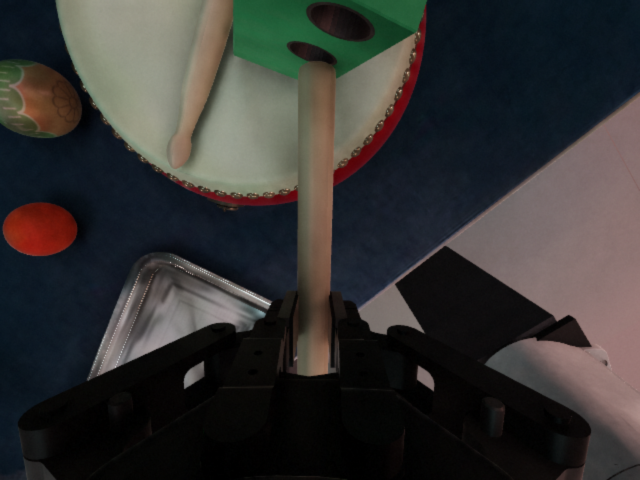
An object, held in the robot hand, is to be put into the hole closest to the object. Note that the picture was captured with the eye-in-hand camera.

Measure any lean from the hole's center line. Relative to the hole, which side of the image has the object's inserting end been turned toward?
Left
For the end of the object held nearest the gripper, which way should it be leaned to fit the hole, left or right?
left
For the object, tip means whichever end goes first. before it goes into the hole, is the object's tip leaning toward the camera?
no
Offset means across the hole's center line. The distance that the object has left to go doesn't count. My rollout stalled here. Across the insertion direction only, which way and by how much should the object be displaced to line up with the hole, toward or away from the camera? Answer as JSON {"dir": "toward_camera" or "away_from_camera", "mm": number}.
{"dir": "toward_camera", "mm": 3.1}
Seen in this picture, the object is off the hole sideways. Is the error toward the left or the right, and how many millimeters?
Toward the right, 3.2 mm
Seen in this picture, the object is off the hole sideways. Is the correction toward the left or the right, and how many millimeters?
Toward the left, 3.2 mm
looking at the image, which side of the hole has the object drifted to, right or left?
right
